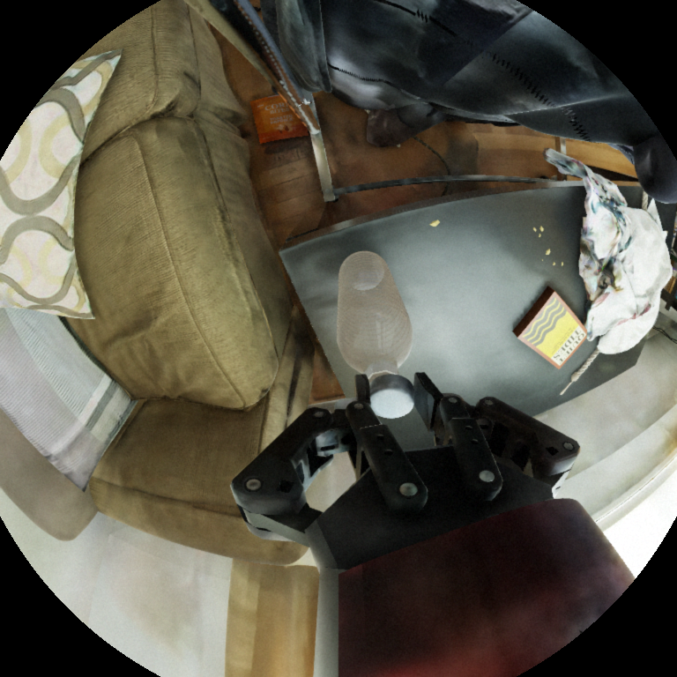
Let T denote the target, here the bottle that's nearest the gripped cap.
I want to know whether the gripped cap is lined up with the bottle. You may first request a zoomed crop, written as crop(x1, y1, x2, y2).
crop(330, 340, 430, 440)
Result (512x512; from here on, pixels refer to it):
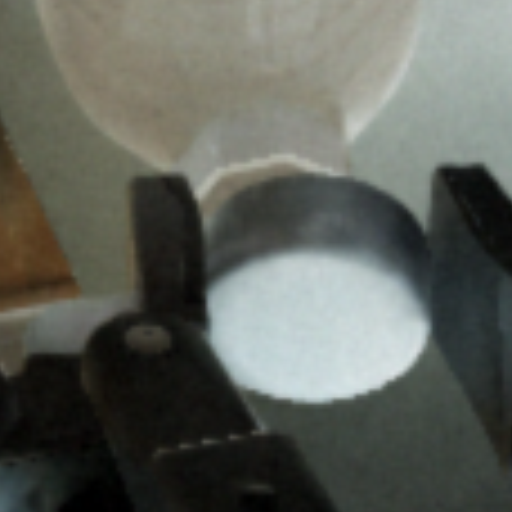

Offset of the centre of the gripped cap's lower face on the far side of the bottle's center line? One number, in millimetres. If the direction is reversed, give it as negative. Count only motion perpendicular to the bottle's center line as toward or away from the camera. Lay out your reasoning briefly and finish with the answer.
Leading end at [314, 256], bottle at [268, 222]
Gap along the axis ≈ 4.9 mm
Pushed straight on, it lands at [308, 229]
Its miss has a component of 13.9 px farther from the camera
Scale that way ≈ 5.25 px/mm
Offset = 13.9 / 5.25 = 2.6 mm
So: 2.6

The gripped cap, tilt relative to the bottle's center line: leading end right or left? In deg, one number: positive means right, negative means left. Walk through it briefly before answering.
Leading end at [314, 256]
10 mm back along its center line: [309, 314]
If it were straight, that would be at [325, 315]
The difference has a component of 15.5 px left
At about 8.04 px/mm, that's 15.5 / 8.04 = 1.9 mm
Its tail end leans asin(1.9 / 10) = 11° that way, so its leading end points right
So: 11
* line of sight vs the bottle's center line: 46°
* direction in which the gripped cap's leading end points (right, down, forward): [0.20, -0.57, 0.79]
